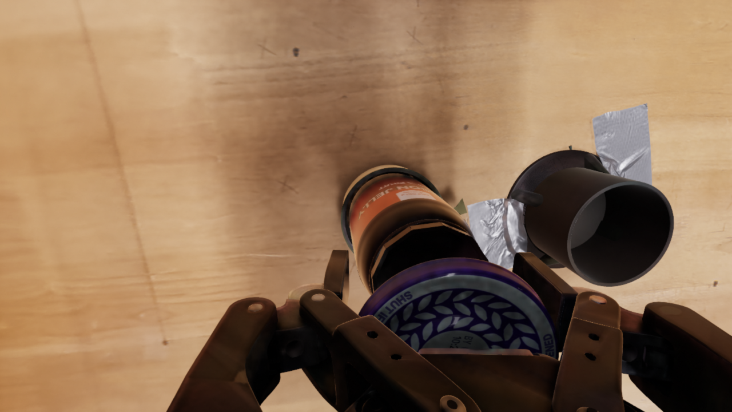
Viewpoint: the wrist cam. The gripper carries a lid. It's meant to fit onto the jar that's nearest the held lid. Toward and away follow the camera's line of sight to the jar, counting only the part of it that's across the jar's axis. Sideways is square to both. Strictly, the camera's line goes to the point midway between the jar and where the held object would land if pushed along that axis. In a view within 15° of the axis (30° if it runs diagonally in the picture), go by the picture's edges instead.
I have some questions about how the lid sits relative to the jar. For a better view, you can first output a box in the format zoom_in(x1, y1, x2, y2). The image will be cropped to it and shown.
zoom_in(250, 72, 590, 412)
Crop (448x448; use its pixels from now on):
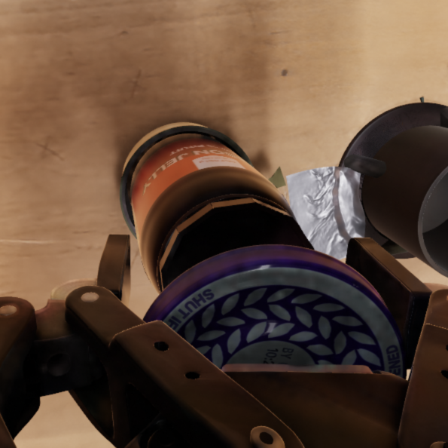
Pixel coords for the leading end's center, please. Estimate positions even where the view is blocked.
(263, 364)
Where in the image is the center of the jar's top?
(240, 278)
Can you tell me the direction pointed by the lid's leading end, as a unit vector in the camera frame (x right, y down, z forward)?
[0.00, -0.28, 0.96]
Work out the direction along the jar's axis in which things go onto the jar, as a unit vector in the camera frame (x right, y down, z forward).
[-0.09, -0.24, 0.97]
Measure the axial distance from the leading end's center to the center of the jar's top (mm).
59.8 mm
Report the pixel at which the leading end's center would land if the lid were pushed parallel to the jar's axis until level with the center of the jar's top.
(213, 266)
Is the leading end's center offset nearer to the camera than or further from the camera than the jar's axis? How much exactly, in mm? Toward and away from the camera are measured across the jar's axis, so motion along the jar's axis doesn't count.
nearer, 9.9 mm
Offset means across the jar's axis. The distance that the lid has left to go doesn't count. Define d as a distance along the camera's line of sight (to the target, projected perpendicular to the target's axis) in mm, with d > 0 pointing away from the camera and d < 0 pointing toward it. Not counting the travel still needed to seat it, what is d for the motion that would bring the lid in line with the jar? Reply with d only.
9.9
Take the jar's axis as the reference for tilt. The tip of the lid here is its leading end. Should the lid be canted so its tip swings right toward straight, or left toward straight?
Left
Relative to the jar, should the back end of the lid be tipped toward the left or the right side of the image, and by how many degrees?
Toward the right side, 6 degrees
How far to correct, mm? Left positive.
-6.5 mm
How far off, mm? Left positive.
6.5 mm
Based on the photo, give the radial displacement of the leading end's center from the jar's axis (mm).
11.9 mm
